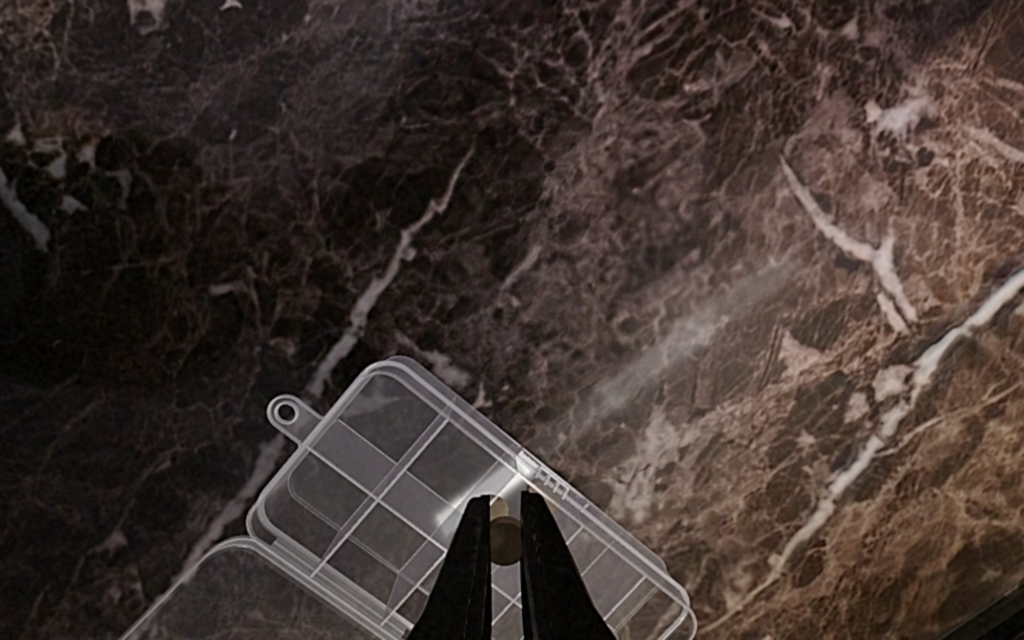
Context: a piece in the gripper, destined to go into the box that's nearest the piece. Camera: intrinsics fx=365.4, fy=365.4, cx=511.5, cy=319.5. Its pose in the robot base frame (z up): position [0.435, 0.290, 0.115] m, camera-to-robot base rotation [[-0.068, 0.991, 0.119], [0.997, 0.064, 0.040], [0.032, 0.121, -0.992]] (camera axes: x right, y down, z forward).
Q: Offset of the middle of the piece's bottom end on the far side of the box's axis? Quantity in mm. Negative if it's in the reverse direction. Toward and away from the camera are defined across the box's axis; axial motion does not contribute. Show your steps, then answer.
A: Leading end at (504, 533), box at (515, 538)
Gap along the axis ≈ 5.7 mm
Pushed straight in, it lands at (504, 519)
Its miss has a component of 20.0 px nearer to the camera
Scale that way ≈ 3.23 px/mm
Offset = 20.0 / 3.23 = 6.2 mm
=> -6.2
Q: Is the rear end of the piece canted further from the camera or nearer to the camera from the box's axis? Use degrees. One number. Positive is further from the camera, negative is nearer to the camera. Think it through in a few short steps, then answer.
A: If it were straight, the piece would be seen about 37° from end-on
It's seen about 37° from end-on
Its rear end leans 37 - 37 = 0°
=> 0
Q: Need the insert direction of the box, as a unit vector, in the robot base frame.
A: [0.00, 0.00, -1.00]
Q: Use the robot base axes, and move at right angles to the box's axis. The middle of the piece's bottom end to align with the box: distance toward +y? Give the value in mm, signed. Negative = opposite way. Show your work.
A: Move to the right ≈ 2.9 mm, along [-0.10, 0.99, 0.00]
Move further from the camera ≈ 6.2 mm, along [0.99, 0.10, 0.00]
y: 2.9 × 0.99 + 6.2 × 0.1 = 3.5 mm
=> 3.5
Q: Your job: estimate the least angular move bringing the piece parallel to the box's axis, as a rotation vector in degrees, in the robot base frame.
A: [0, 1, 0]
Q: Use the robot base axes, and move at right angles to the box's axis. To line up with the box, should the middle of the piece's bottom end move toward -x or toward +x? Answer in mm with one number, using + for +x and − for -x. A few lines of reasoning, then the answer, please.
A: Move to the right ≈ 2.9 mm, along [-0.10, 0.99, 0.00]
Move further from the camera ≈ 6.2 mm, along [0.99, 0.10, 0.00]
x: 2.9 × -0.1 + 6.2 × 0.99 = 5.8 mm
=> 5.8
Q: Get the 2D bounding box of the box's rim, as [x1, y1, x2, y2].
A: [449, 475, 581, 599]
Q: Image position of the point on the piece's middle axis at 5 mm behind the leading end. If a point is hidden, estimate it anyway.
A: (505, 546)
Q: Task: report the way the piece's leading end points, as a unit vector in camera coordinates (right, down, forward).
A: [-0.03, -0.11, 0.99]
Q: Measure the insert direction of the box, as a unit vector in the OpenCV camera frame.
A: [-0.03, -0.12, 0.99]
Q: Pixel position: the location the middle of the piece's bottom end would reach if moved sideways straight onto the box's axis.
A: (516, 553)
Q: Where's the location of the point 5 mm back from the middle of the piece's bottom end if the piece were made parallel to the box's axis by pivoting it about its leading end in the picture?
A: (505, 546)
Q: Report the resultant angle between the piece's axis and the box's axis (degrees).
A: 1°
